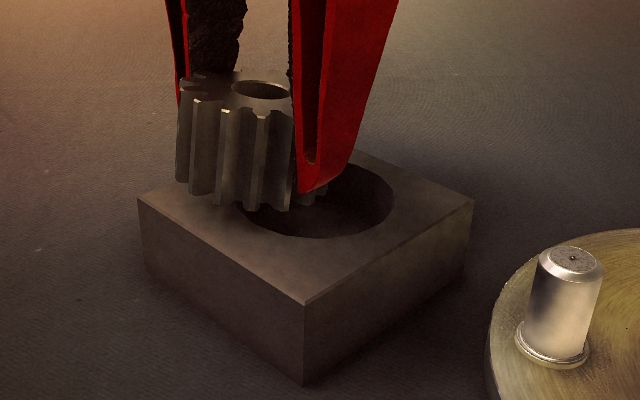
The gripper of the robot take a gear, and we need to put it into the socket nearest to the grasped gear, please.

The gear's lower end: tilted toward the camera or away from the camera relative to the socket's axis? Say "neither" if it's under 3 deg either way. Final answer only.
toward

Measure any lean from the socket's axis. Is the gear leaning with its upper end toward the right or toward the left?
Its upper end is leaning toward the right.

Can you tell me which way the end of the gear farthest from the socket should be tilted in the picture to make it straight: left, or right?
Left

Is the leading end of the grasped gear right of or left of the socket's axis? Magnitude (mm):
left, 17.5 mm
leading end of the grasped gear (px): (252, 178)
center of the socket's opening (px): (314, 194)
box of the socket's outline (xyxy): [235, 158, 394, 238]
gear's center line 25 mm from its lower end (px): (261, 91)
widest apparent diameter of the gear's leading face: 153 px
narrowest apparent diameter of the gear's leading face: 64 px
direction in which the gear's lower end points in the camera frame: [-0.14, 0.89, 0.43]
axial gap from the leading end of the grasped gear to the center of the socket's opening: 4.7 mm
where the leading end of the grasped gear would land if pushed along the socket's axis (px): (252, 193)
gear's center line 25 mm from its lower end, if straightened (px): (250, 93)
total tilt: 8 deg
